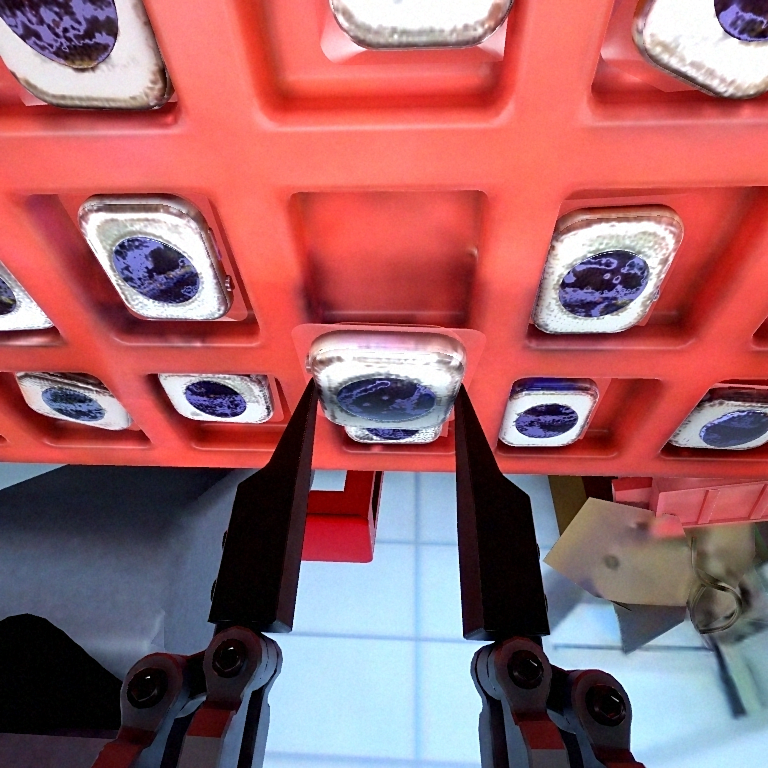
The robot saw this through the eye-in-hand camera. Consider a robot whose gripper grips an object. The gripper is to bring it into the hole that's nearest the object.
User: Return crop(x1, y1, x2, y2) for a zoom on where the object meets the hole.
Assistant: crop(230, 80, 620, 470)
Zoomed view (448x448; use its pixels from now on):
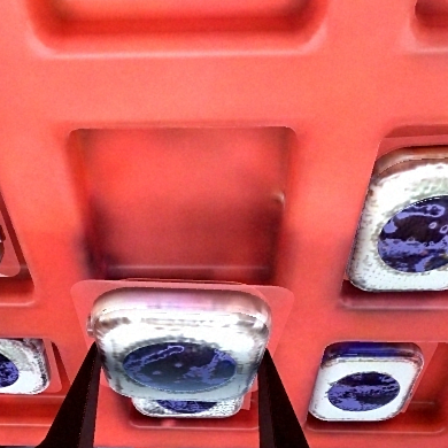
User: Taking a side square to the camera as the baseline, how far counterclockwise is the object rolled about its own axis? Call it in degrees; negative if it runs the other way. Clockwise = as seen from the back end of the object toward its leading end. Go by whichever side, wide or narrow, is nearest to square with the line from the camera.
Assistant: 0
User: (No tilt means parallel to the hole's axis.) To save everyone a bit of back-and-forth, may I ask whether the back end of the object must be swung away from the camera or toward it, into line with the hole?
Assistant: Toward
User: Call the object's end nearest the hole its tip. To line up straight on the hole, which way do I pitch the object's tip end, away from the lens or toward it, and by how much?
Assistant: Away from the lens, 11°
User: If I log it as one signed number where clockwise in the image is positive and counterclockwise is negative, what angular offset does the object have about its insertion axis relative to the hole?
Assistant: 4°
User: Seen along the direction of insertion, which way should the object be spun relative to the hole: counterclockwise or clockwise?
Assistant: It should be spun counterclockwise.
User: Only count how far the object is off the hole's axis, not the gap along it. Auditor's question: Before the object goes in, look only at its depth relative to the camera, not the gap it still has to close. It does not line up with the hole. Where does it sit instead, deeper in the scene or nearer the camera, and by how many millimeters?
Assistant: Deeper in the scene, 5.9 mm
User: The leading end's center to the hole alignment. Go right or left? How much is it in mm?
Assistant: 0.7 mm left
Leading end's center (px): (181, 331)
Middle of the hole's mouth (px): (183, 229)
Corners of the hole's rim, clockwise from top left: (51, 127), (310, 121), (281, 305), (94, 305)
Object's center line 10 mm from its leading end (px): (179, 369)
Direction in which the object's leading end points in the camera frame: [0.03, -0.88, 0.47]
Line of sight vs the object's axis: 60°
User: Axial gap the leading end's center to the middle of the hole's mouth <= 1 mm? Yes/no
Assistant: No
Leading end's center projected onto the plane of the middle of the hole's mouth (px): (185, 246)
